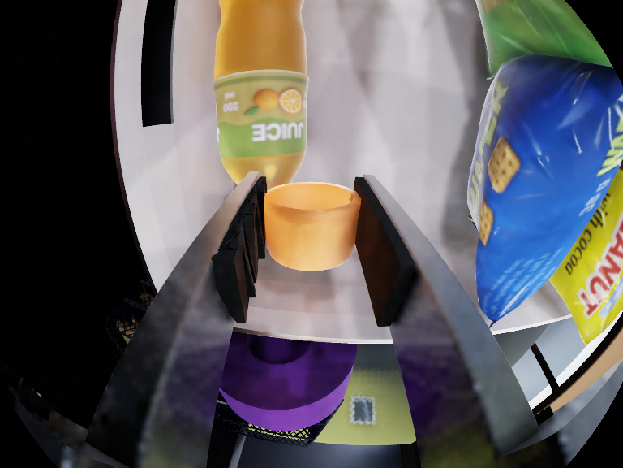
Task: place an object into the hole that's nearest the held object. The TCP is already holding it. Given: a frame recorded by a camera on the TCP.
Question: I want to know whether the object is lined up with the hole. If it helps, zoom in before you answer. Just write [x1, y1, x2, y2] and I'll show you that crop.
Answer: [140, 130, 470, 460]
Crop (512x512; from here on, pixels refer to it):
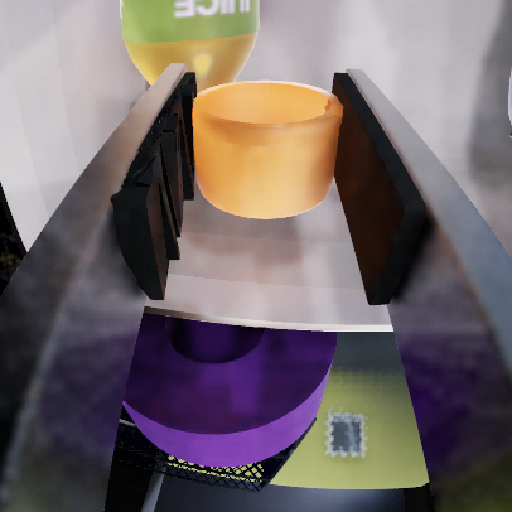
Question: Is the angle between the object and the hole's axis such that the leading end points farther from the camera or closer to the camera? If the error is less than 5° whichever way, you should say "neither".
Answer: neither
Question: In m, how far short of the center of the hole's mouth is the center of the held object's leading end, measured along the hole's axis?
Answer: 0.054 m
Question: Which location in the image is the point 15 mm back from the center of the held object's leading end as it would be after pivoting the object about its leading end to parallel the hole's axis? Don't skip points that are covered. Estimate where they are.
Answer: (265, 118)
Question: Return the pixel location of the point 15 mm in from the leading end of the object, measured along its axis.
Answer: (265, 118)
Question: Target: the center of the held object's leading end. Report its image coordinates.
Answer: (265, 182)
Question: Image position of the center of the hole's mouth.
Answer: (214, 322)
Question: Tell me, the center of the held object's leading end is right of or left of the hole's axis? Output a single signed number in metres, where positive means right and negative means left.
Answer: +0.015
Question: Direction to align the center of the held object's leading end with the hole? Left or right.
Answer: left
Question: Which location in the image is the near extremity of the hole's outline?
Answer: (215, 363)
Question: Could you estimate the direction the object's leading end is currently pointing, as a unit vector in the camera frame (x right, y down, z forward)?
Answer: [-0.01, 0.89, 0.46]
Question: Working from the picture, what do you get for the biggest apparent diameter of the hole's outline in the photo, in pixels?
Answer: 99 px
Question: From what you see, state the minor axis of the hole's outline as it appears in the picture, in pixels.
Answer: 75 px
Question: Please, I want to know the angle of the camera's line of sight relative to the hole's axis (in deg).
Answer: 39°
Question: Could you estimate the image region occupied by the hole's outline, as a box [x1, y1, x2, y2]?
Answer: [165, 287, 264, 363]
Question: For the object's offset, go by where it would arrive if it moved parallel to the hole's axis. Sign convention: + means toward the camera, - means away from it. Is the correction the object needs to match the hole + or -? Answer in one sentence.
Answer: The correction is -.
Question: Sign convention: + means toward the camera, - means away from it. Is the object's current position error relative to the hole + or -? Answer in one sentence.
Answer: The error is +.
